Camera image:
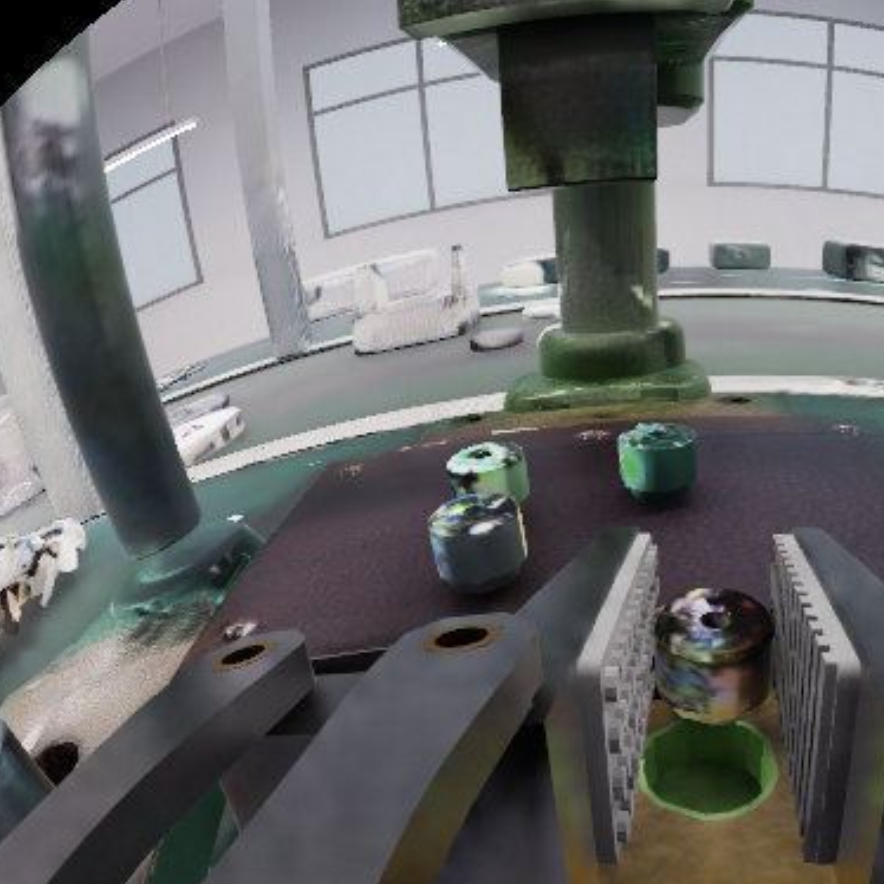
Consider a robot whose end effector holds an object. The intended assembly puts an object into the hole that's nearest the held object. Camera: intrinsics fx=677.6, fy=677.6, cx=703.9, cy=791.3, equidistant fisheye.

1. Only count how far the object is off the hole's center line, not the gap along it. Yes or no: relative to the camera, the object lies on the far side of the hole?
Yes
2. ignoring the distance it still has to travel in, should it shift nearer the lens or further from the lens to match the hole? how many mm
nearer the lens, 10.5 mm
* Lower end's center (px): (713, 699)
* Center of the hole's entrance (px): (707, 763)
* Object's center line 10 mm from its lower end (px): (714, 653)
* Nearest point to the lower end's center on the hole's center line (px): (707, 744)
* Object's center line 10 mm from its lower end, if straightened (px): (714, 652)
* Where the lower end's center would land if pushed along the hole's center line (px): (713, 718)
